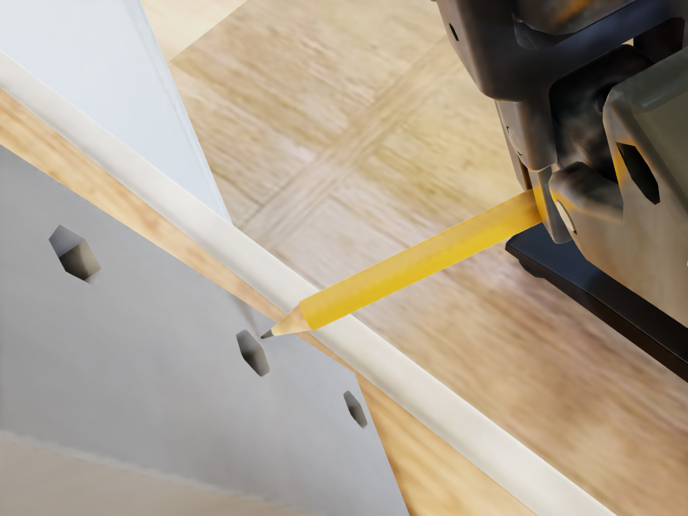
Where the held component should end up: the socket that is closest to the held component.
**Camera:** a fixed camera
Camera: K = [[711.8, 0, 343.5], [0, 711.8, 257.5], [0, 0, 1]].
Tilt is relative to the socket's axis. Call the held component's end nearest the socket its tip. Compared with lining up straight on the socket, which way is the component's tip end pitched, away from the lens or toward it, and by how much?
Toward the lens, 4°
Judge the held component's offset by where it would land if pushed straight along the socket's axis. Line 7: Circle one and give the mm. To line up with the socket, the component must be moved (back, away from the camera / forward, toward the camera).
Forward, toward the camera, 7.7 mm
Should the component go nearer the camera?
Yes
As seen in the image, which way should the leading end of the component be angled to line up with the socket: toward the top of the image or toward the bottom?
bottom
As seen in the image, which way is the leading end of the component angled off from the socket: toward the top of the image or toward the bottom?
top
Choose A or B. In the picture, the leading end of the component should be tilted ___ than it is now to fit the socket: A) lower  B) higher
A
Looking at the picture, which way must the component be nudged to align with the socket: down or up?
Down
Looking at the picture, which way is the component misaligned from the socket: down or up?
Up
